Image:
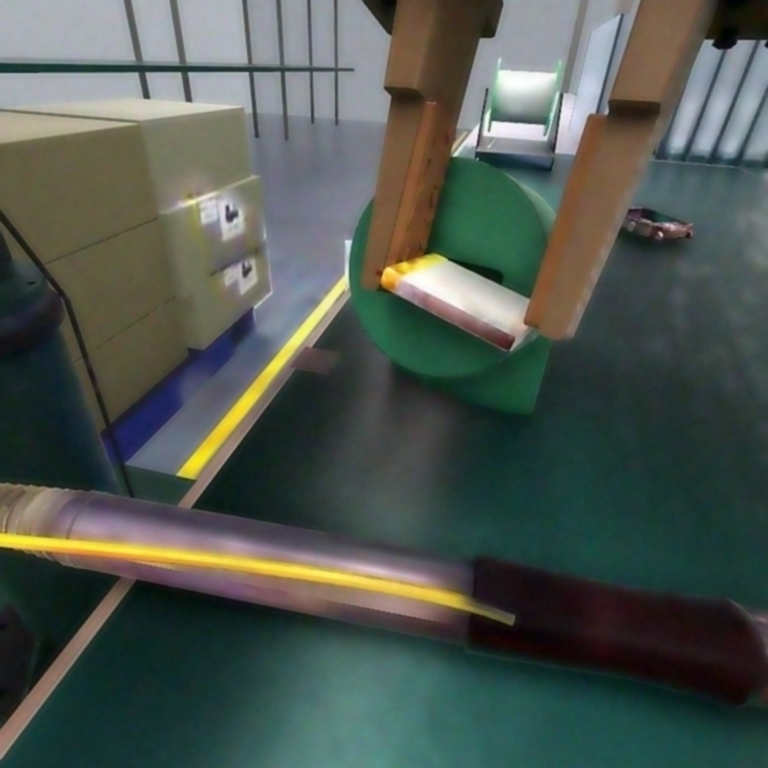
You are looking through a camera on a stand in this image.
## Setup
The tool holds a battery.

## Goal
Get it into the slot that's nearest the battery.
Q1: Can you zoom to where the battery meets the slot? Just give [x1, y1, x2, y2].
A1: [250, 80, 710, 540]
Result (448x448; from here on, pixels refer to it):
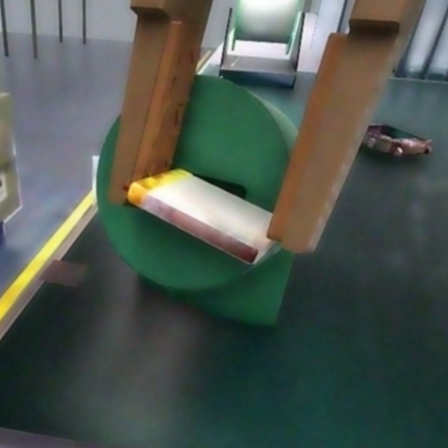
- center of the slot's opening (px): (182, 188)
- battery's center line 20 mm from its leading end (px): (190, 227)
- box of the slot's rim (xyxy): [126, 160, 244, 218]
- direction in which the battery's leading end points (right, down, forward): [0.52, -0.40, 0.76]
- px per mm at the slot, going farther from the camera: 4.0
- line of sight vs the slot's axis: 23.2°
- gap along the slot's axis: 2 mm
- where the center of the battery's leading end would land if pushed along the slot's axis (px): (232, 200)
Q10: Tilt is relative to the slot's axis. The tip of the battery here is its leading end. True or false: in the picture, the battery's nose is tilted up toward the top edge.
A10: True
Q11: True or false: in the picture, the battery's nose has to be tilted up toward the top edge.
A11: False
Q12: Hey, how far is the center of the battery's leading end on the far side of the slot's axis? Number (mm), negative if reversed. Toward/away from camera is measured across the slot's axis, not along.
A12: -12
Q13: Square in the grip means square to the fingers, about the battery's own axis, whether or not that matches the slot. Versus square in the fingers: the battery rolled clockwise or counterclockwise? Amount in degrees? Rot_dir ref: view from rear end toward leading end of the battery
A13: clockwise, 12.2°
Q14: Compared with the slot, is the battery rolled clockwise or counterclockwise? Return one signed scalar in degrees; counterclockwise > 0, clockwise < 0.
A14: -11.6
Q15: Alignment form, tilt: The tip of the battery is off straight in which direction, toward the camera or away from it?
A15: The tip is off straight by 3.5° toward the camera.
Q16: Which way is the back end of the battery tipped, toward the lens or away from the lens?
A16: Away from the lens
